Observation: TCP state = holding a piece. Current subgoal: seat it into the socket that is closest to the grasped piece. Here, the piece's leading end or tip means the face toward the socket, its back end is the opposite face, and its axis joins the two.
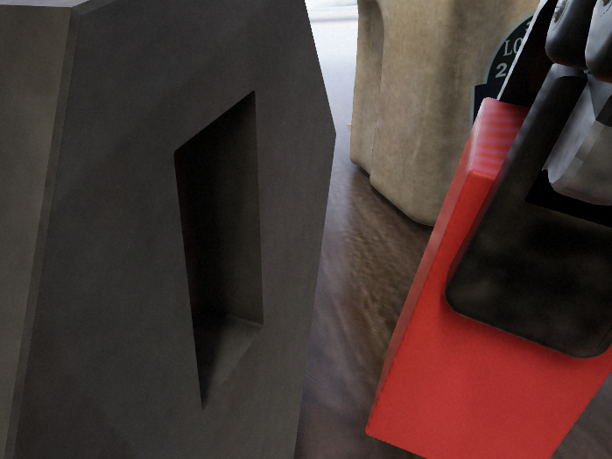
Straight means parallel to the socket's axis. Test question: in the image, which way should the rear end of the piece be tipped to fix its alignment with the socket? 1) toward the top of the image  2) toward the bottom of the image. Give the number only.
1
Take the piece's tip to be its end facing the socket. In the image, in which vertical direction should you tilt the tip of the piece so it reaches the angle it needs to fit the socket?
Down
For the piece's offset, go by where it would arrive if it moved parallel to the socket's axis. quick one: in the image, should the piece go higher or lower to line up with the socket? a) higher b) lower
b
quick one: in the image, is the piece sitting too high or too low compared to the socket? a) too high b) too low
a
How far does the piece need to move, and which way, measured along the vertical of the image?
5 mm toward the bottom
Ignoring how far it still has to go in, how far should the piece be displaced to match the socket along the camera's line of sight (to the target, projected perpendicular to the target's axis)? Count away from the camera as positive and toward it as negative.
-1 mm
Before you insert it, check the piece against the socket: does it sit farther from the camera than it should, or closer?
Farther
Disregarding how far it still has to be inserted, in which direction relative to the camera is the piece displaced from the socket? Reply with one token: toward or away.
away
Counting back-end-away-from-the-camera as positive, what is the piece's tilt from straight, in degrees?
11 degrees
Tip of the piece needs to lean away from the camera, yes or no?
Yes
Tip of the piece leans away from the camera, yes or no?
No
